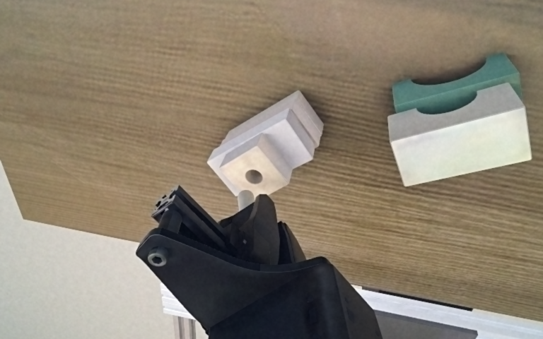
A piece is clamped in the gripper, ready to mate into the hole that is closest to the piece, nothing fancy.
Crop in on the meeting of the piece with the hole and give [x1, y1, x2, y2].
[210, 140, 310, 240]
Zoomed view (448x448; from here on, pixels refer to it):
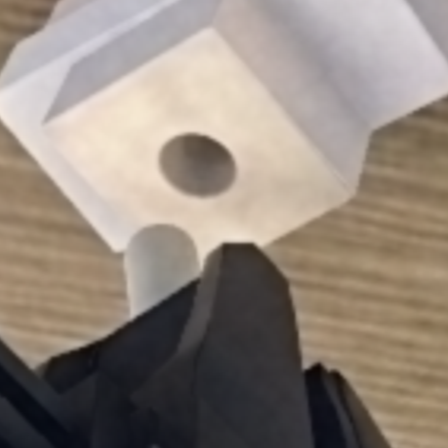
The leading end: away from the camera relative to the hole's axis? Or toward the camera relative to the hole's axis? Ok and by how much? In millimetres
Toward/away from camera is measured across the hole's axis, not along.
2 mm away
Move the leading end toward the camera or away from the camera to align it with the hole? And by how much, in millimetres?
2 mm toward
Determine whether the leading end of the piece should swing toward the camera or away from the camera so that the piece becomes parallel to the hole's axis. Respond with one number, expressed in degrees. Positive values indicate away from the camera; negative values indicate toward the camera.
-18.0
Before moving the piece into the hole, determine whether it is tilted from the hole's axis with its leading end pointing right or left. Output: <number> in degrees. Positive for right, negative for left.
-13.0
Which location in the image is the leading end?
(160, 256)
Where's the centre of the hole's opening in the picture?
(197, 166)
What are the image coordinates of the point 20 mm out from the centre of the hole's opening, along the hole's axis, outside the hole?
(159, 266)
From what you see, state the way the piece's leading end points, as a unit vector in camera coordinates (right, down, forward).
[-0.13, -0.38, 0.91]
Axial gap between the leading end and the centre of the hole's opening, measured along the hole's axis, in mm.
16 mm
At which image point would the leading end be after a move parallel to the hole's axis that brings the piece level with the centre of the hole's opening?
(190, 177)
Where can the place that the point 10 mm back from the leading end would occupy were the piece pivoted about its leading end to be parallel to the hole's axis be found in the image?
(140, 310)
